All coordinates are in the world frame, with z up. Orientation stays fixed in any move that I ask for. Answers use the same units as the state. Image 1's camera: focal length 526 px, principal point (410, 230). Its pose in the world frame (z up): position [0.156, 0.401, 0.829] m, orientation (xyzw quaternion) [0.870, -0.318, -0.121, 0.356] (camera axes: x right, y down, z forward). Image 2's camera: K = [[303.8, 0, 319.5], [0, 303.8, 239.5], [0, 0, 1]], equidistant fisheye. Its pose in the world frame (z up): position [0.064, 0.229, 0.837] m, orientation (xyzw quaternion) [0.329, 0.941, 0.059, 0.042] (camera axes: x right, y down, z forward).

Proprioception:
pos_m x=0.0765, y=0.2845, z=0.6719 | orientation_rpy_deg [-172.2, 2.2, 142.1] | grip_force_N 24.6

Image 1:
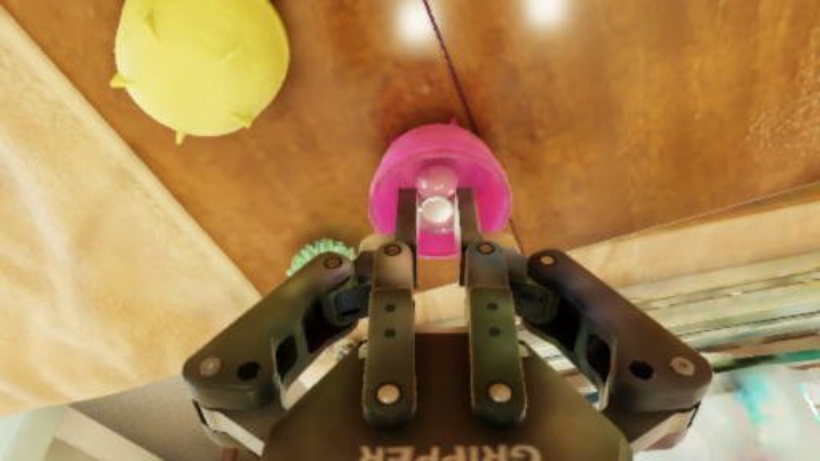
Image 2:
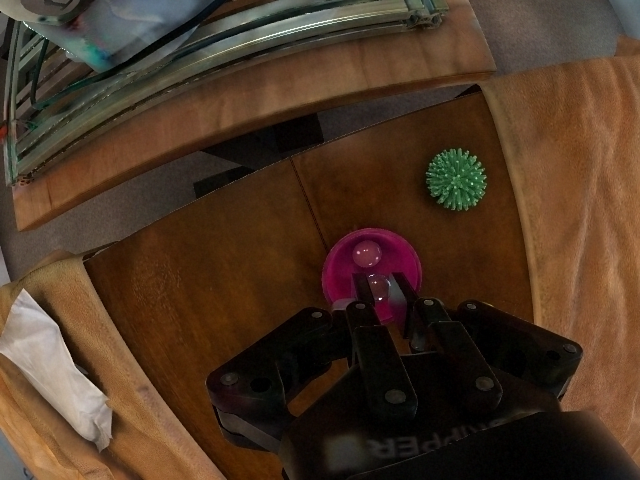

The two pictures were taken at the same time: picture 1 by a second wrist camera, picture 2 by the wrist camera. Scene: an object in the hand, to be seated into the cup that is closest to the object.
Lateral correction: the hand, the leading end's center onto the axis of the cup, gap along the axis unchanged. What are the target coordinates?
x=0.0758, y=0.2815, z=0.6719

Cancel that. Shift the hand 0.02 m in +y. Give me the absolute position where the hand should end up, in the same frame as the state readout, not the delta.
x=0.0765, y=0.3045, z=0.6719
